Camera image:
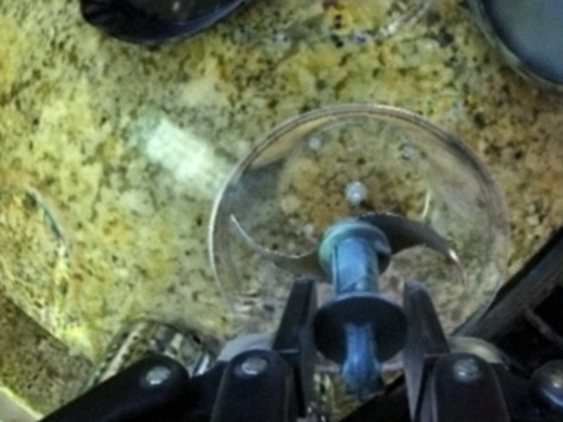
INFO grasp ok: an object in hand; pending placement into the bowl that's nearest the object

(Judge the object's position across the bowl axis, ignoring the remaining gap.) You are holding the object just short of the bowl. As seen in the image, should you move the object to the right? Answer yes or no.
Yes
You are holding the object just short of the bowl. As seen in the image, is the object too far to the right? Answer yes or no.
No
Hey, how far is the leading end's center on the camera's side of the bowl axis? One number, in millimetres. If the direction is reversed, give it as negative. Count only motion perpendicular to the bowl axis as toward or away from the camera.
10.9
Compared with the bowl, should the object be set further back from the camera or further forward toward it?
Further back
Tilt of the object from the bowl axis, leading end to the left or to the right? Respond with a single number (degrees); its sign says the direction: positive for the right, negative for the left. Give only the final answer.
1
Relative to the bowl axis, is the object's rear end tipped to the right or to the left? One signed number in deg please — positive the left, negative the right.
1
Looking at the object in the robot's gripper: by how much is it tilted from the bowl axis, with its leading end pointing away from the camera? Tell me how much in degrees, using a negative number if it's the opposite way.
0
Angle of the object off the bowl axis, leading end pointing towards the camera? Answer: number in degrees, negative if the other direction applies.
0
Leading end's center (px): (354, 244)
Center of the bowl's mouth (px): (360, 265)
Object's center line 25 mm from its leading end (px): (354, 277)
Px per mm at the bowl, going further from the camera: 2.0
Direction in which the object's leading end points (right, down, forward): [0.00, -0.47, 0.88]
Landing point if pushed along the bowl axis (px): (354, 243)
